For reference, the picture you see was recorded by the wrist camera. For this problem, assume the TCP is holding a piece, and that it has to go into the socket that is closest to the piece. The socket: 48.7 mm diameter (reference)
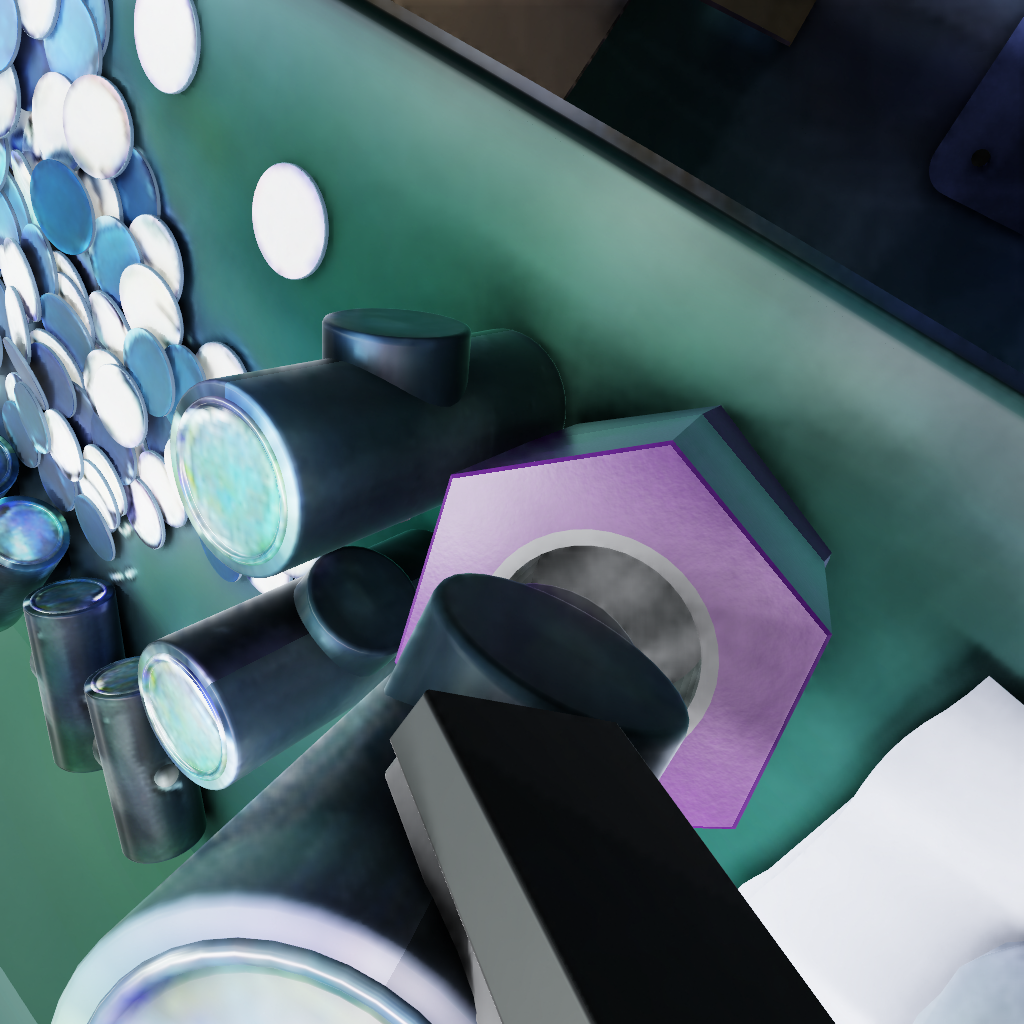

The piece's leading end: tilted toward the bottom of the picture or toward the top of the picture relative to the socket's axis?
down

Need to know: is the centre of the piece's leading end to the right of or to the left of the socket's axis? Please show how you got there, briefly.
Leading end at [537, 689], socket at [590, 650]
Gap along the axis ≈ 13.4 mm
Pushed straight in, it lands at [554, 665]
Its miss has a component of 36.0 px to the left
Scale that way ≈ 4.3 px/mm
Offset = 36.0 / 4.3 = 8.4 mm
Answer: left

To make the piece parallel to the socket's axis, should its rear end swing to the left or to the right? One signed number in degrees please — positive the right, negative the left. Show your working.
Leading end at [537, 689]
50 mm back along its center line: [475, 805]
If it were straight, that would be at [440, 822]
The difference has a component of 34.8 px to the right
At about 6.08 px/mm, that's 34.8 / 6.08 = 5.7 mm
Its rear end leans asin(5.7 / 50) = 7° that way, so its leading end points to the left
Answer: -7

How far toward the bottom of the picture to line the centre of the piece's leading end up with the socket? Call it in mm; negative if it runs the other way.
-4.7

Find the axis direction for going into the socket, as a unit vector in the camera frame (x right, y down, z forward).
[0.33, -0.21, 0.92]

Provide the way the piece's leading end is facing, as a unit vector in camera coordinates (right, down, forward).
[0.22, -0.14, 0.97]
